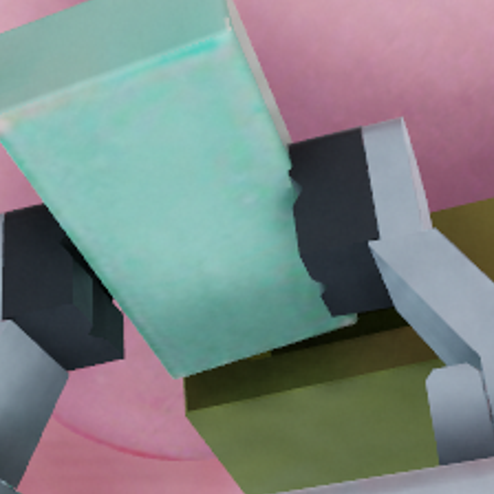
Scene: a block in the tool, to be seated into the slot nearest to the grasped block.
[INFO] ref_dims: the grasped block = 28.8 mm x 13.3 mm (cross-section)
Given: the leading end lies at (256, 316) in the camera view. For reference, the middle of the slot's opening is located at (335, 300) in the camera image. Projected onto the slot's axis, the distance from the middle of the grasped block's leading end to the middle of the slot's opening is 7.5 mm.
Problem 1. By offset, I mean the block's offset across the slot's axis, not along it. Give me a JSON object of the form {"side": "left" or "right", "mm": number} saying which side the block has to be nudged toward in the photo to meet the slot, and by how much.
{"side": "right", "mm": 11.7}
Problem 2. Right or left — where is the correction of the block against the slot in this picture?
Right
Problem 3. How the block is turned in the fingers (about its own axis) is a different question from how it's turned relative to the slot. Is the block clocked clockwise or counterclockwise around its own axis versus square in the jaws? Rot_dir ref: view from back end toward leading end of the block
Counterclockwise
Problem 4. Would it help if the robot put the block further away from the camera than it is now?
Yes
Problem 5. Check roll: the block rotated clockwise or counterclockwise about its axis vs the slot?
Counterclockwise
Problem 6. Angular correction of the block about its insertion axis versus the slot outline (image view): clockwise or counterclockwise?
clockwise
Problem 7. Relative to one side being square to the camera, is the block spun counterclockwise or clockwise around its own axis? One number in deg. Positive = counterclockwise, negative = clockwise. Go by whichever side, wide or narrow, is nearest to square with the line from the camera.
-14
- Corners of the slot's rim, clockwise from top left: (238, 284), (422, 240), (439, 319), (247, 361)
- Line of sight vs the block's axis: 34°
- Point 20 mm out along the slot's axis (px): (303, 230)
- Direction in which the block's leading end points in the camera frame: [0.32, 0.57, 0.76]
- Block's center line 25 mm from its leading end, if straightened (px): (205, 224)
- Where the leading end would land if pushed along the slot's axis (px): (270, 340)
